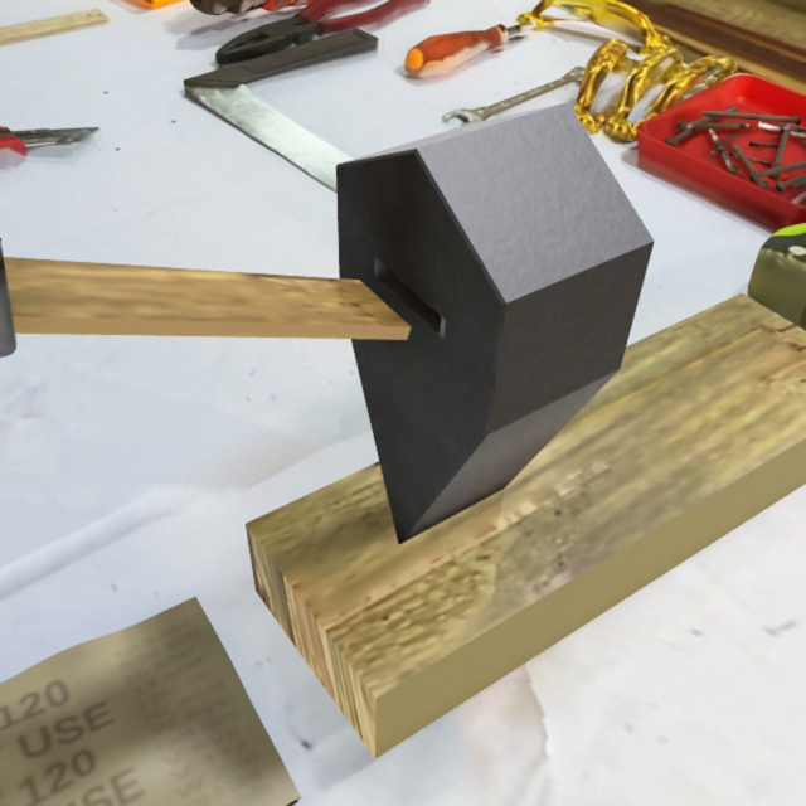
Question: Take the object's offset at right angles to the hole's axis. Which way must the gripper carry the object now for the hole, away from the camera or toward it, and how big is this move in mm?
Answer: Toward the camera, 2 mm.

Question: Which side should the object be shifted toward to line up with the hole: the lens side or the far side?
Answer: the lens side

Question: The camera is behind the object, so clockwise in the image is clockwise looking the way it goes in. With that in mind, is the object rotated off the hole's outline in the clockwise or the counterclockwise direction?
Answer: It's rotated off in the counterclockwise direction.

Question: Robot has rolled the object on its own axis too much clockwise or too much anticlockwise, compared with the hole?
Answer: anticlockwise

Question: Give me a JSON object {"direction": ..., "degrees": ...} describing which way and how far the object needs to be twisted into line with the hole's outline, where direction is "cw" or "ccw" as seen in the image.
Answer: {"direction": "cw", "degrees": 4}

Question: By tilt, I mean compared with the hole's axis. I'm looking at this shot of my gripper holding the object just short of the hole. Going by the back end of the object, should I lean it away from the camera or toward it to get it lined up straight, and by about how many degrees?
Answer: Away from the camera, 12°

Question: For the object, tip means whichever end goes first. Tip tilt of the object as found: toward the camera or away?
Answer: As found, the tip is tilted 12° away from the camera.

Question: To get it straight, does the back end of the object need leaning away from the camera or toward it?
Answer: Away from the camera

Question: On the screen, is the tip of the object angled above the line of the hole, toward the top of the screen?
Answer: No

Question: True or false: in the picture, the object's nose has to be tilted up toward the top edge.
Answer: True
